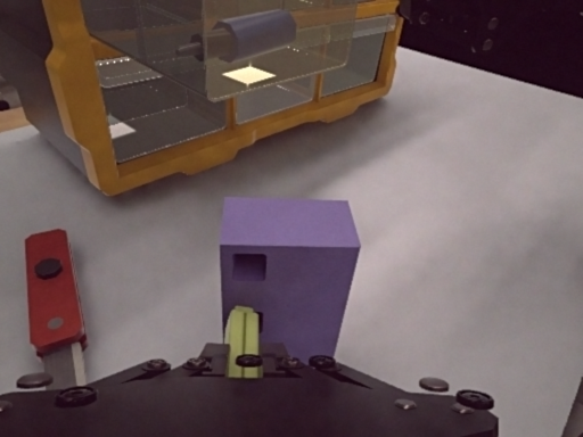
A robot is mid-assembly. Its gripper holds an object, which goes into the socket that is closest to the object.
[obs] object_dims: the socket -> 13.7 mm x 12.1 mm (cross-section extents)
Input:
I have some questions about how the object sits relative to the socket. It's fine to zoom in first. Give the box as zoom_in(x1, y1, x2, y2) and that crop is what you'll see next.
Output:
zoom_in(190, 240, 330, 380)
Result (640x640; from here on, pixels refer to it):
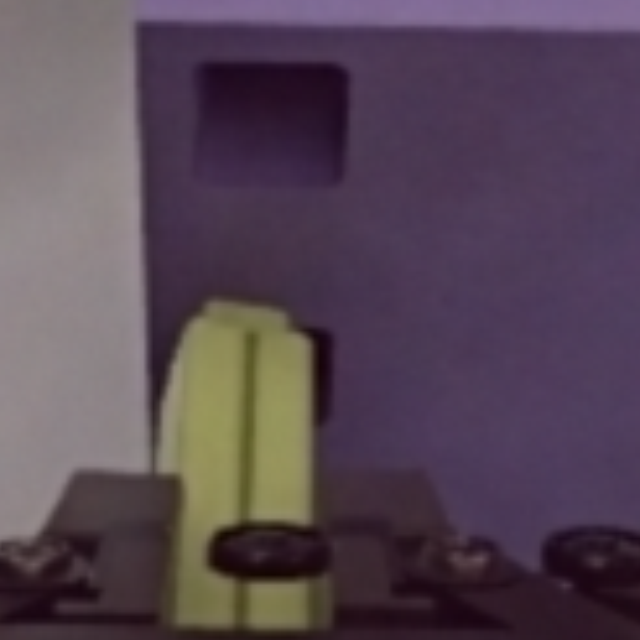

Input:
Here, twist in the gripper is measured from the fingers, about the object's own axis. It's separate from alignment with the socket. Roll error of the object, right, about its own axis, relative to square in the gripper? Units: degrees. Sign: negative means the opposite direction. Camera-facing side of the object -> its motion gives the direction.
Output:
12

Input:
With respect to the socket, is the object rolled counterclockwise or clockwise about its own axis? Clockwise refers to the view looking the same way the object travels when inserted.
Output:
Clockwise

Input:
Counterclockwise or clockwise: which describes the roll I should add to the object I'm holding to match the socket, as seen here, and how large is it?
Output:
Counterclockwise, 13°.

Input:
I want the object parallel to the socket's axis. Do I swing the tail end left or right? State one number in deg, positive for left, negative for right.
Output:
0

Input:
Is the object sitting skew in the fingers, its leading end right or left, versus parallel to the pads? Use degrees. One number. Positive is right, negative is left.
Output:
0

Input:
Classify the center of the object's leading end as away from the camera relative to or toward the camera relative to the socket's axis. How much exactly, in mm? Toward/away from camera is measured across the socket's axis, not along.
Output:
Toward, 9 mm

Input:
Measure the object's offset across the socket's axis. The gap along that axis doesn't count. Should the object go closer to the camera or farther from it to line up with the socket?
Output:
Farther

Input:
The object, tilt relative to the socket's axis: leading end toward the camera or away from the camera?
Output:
Away

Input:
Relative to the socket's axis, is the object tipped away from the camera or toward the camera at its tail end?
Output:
Toward

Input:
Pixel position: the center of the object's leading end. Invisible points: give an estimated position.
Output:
[235, 339]

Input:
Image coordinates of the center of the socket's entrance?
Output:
[264, 378]

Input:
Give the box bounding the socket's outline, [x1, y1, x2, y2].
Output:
[194, 327, 336, 427]

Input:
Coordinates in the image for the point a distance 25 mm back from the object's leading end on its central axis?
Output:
[222, 599]

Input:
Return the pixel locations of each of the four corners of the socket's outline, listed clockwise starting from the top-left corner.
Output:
[194, 327], [336, 328], [330, 427], [195, 427]

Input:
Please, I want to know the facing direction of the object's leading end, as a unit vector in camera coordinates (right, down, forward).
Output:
[-0.06, -0.57, 0.82]

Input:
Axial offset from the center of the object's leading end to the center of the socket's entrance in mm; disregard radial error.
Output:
3 mm

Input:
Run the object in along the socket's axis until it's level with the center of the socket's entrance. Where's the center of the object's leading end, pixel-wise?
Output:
[236, 313]
